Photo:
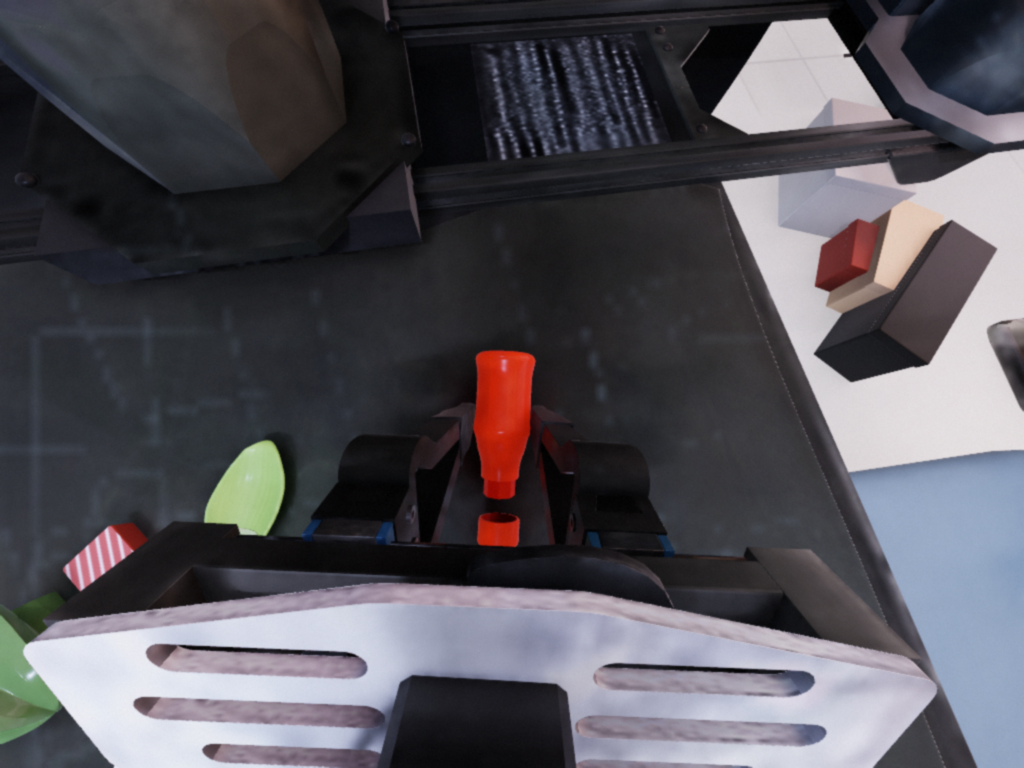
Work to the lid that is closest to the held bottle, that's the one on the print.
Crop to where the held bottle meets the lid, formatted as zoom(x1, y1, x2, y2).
zoom(430, 400, 590, 560)
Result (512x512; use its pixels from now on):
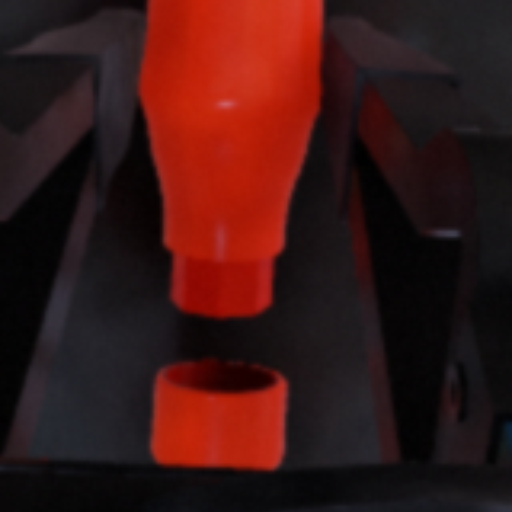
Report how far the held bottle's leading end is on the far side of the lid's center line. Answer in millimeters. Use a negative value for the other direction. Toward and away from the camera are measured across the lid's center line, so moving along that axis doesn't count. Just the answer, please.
1.5
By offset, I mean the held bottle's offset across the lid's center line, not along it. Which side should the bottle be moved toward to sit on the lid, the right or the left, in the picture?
right
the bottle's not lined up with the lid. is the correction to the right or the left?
to the right
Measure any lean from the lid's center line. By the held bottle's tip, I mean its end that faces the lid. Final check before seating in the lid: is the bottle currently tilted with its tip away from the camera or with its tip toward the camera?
It is tilted with its tip 7° away from the camera.
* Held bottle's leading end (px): [221, 301]
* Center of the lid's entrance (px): [221, 376]
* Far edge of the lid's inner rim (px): [222, 362]
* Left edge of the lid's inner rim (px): [165, 373]
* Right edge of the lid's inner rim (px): [277, 379]
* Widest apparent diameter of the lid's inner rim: 110 px
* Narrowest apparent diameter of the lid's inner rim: 30 px
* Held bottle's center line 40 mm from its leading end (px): [233, 49]
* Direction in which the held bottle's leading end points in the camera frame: [-0.05, 1.00, -0.02]
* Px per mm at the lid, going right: 6.4
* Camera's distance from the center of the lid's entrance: 17.3 cm
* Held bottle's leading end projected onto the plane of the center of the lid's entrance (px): [216, 373]
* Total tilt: 7°
